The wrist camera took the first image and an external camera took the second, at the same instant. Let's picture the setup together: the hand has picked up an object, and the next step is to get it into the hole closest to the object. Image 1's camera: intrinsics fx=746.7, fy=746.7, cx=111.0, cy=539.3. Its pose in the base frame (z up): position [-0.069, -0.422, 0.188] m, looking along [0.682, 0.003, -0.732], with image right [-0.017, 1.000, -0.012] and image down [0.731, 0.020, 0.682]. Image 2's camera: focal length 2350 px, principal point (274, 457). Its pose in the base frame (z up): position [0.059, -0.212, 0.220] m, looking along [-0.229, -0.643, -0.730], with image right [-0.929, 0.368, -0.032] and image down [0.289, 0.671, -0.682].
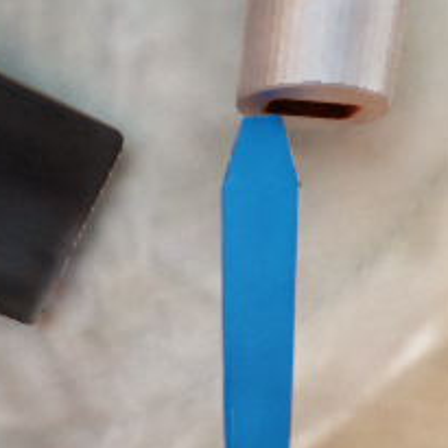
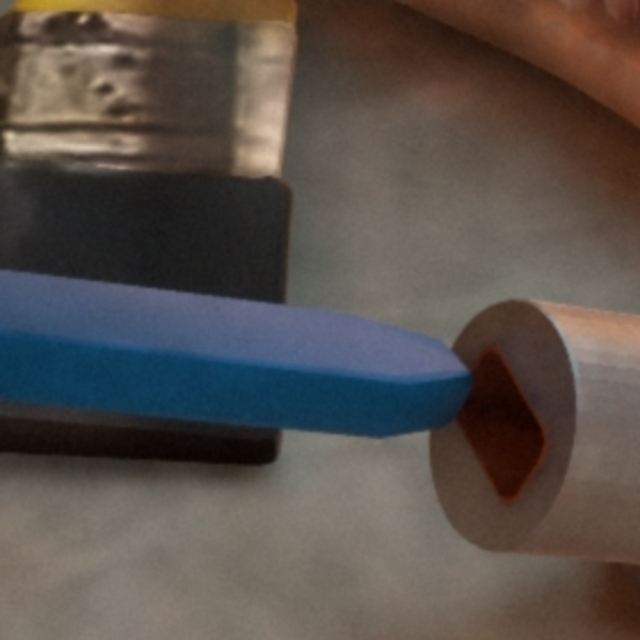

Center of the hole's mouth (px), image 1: (311, 109)
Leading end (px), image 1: (260, 120)
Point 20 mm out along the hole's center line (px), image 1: (296, 216)
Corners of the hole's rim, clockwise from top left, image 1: (273, 97), (363, 105), (346, 120), (261, 112)
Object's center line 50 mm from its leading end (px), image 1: (257, 371)
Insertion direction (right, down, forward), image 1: [0.07, -0.96, -0.28]
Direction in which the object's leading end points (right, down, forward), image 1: [-0.03, -0.98, -0.21]
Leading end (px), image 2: (446, 384)
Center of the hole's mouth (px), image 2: (499, 424)
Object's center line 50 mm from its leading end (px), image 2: (99, 345)
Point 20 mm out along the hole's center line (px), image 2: (356, 408)
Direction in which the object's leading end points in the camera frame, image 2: [0.79, 0.07, 0.60]
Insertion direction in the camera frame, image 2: [0.86, 0.09, 0.50]
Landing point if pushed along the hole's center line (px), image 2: (460, 386)
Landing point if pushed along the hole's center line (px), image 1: (261, 108)
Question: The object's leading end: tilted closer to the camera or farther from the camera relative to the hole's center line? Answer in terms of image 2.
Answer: Farther
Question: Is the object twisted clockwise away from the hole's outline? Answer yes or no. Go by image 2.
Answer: No
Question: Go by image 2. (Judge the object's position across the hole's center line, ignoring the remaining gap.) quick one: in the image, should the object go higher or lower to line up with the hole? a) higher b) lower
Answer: b
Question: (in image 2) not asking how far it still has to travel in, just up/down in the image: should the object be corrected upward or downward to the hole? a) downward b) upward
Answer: a
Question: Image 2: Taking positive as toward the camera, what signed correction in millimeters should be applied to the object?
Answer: +8.9 mm
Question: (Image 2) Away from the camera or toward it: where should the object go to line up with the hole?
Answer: Toward it
